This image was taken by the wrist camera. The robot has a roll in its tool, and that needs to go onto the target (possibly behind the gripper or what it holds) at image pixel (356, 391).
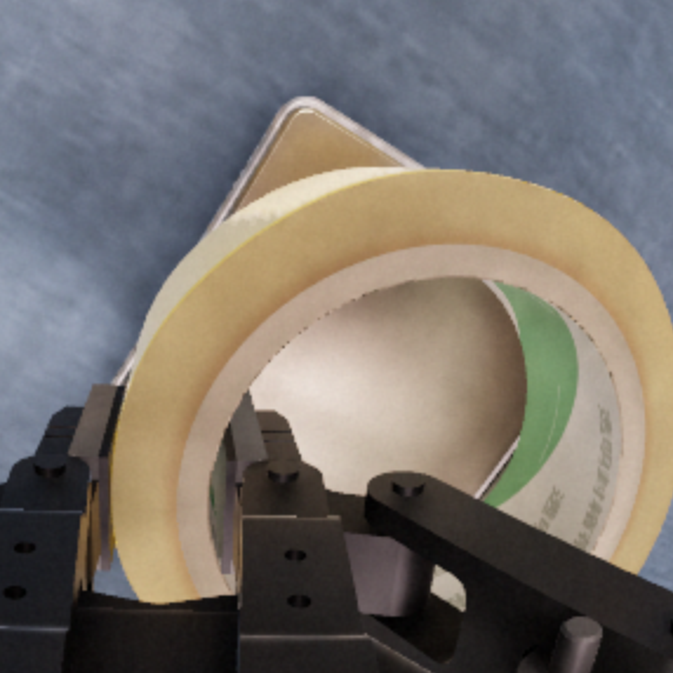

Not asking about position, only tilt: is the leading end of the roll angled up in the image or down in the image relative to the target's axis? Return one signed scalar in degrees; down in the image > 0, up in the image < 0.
+8
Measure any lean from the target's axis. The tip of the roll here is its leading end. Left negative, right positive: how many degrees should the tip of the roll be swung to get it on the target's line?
-4°
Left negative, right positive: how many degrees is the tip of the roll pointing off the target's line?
4°
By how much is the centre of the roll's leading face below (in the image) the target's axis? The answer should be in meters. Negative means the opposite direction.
-0.0005
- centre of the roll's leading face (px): (369, 406)
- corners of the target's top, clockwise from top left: (299, 95), (610, 303), (388, 604), (68, 466)
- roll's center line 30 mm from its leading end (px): (403, 454)
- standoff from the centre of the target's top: 0.0093 m
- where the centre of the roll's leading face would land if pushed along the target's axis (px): (359, 389)
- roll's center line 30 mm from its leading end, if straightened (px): (411, 472)
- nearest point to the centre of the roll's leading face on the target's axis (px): (367, 408)
